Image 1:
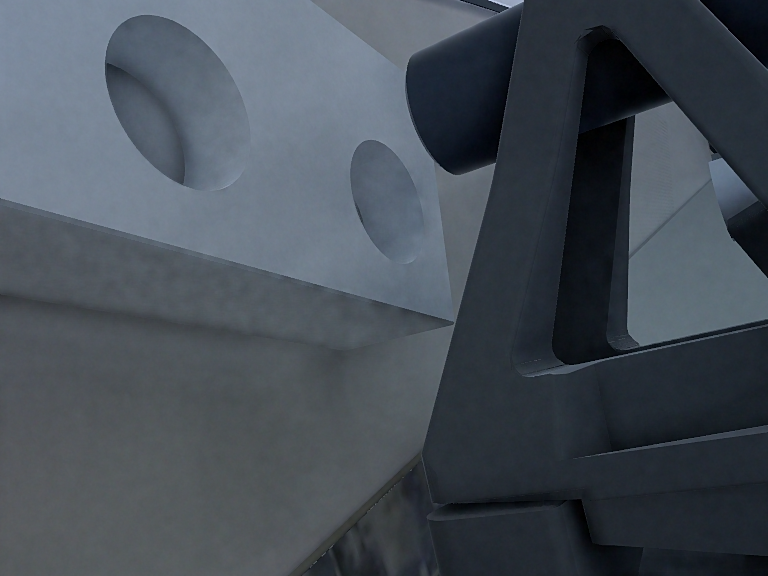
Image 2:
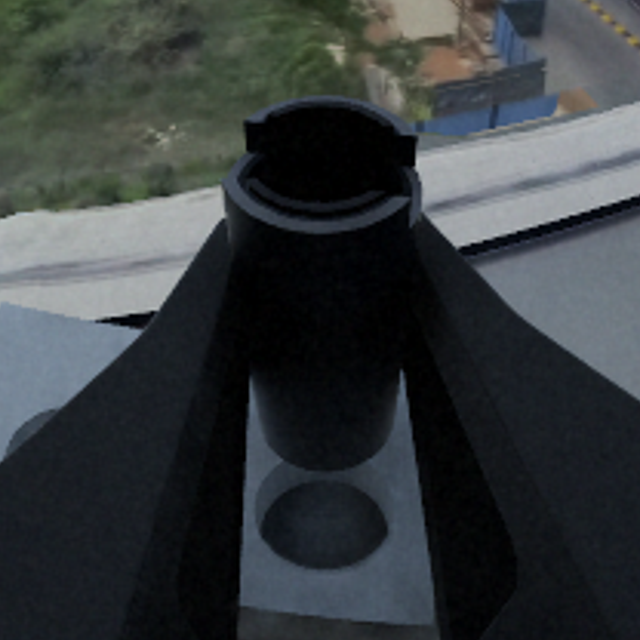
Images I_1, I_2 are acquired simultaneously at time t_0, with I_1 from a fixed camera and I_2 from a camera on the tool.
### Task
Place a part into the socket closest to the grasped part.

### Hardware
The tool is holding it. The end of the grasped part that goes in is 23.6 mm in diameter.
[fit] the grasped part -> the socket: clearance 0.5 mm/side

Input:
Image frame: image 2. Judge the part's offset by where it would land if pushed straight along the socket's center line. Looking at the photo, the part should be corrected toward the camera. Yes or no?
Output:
Yes

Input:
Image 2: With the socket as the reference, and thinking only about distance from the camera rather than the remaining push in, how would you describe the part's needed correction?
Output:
Closer to the camera

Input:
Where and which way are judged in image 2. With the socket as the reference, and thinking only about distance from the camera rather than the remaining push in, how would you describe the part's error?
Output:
Further from the camera than the target
